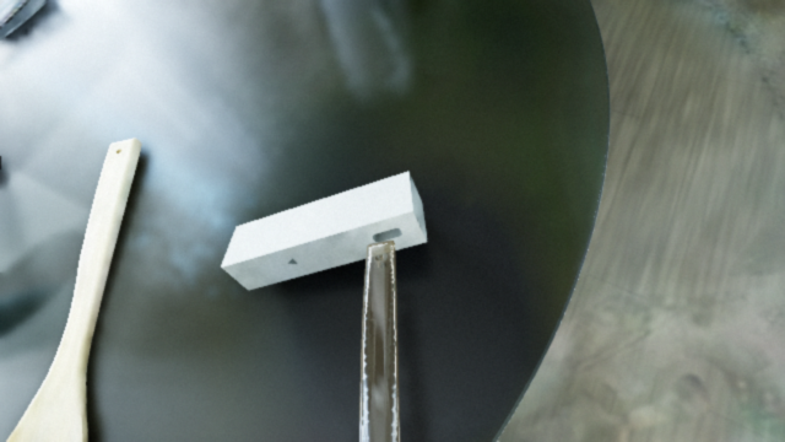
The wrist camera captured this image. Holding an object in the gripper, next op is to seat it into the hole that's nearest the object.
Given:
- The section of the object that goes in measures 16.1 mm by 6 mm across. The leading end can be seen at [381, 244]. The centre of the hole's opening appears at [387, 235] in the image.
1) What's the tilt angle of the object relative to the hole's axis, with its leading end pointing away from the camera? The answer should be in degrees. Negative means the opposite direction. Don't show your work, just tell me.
6
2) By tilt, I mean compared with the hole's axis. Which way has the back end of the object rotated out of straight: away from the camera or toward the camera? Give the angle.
Toward the camera, 6°
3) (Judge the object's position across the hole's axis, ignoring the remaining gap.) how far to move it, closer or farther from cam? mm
closer, 2.2 mm
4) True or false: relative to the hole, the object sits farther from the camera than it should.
True
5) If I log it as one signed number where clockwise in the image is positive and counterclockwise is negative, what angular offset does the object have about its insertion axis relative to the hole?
8°
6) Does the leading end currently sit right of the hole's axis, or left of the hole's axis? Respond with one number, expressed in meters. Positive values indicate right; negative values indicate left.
-0.0036
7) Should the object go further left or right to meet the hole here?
right
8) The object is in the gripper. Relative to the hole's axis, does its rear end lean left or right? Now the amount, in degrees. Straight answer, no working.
left, 1 degree
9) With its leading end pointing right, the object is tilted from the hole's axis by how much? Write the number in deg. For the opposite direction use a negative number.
1
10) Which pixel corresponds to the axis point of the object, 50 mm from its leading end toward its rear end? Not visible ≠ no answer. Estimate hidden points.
[380, 319]
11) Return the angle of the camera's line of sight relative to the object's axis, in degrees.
42 degrees
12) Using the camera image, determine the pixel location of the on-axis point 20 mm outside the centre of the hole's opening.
[388, 263]
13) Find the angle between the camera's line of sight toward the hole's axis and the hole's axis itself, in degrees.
47 degrees
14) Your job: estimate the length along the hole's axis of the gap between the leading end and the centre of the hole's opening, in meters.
0.0047 m
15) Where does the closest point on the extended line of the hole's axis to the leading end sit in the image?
[387, 241]
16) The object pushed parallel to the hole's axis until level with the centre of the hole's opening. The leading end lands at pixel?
[380, 238]
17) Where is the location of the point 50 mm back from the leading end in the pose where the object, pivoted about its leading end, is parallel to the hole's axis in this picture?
[382, 325]
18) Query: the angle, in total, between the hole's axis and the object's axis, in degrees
6 degrees
